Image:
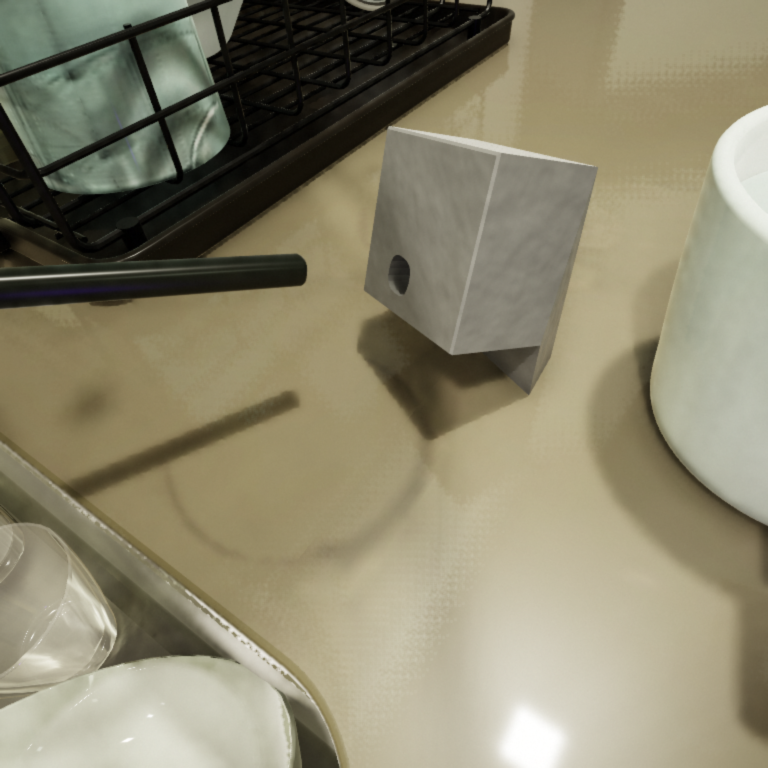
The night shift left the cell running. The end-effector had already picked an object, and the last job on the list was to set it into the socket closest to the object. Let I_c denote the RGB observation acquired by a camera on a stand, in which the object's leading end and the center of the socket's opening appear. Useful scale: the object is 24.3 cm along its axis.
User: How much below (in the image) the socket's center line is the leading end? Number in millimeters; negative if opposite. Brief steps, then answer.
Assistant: Leading end at [303, 269], socket at [398, 275]
Gap along the axis ≈ 26.2 mm
Pushed straight in, it lands at [391, 269]
Its miss has a component of 6.5 px toward the top of the picture
Scale that way ≈ 3.72 px/mm
Offset = 6.5 / 3.72 = 1.7 mm
Final answer: -1.7
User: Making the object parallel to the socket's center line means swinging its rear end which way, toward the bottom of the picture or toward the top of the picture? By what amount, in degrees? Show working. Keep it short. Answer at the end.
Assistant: Leading end at [303, 269]
50 mm back along its center line: [77, 283]
If it were straight, that would be at [75, 270]
The difference has a component of 13.5 px toward the bottom of the picture
At about 5.02 px/mm, that's 13.5 / 5.02 = 2.7 mm
Its rear end leans asin(2.7 / 50) = 3° that way, so its leading end points toward the top of the picture
Final answer: up, 3 degrees
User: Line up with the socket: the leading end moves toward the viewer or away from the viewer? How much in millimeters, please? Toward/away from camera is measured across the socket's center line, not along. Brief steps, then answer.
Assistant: Leading end at [303, 269], socket at [398, 275]
Gap along the axis ≈ 26.2 mm
Pushed straight in, it lands at [391, 269]
Its miss has a component of 7.5 px away from the viewer
Scale that way ≈ 1.96 px/mm
Offset = 7.5 / 1.96 = 3.8 mm
Final answer: toward, 3.8 mm
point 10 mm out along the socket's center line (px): [366, 275]
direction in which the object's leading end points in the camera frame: [0.85, -0.17, 0.50]
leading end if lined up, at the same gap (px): [309, 276]
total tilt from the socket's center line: 3 degrees
